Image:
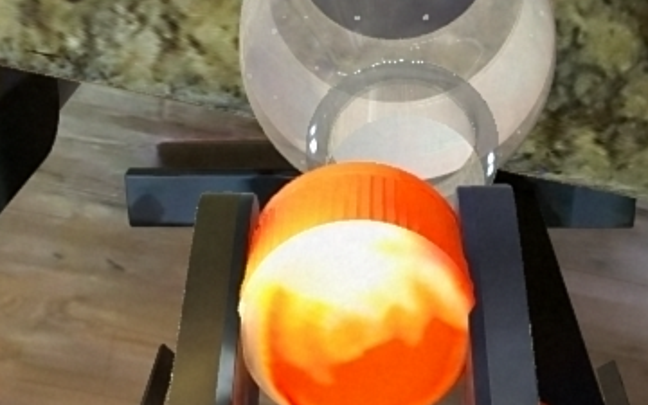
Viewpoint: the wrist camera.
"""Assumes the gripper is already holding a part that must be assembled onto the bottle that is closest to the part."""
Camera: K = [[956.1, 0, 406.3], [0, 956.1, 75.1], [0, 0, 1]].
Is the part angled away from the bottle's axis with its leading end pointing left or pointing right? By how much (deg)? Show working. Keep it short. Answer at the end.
Leading end at (358, 262)
10 mm back along its center line: (358, 302)
If it were straight, that would be at (356, 305)
The difference has a component of 1.8 px right
At about 8.04 px/mm, that's 1.8 / 8.04 = 0.2 mm
Its rear end leans asin(0.2 / 10) = 1° that way, so its leading end points left
Answer: left, 1°

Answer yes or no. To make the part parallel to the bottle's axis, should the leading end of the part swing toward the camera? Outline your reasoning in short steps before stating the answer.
Leading end at (358, 262)
10 mm back along its center line: (358, 302)
If it were straight, that would be at (356, 305)
The difference has a component of 2.8 px toward the camera
At about 6.85 px/mm, that's 2.8 / 6.85 = 0.4 mm
Its rear end leans asin(0.4 / 10) = 2° that way, so its leading end points away from the camera
Answer: yes

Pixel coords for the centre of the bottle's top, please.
(402, 153)

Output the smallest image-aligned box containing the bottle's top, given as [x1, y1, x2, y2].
[304, 61, 500, 239]

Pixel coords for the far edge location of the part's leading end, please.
(359, 356)

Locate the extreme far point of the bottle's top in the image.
(401, 239)

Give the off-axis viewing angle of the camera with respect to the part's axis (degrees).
29°

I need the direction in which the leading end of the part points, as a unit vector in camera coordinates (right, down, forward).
[-0.05, -0.31, 0.95]

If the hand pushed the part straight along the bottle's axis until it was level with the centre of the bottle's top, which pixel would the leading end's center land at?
(363, 152)
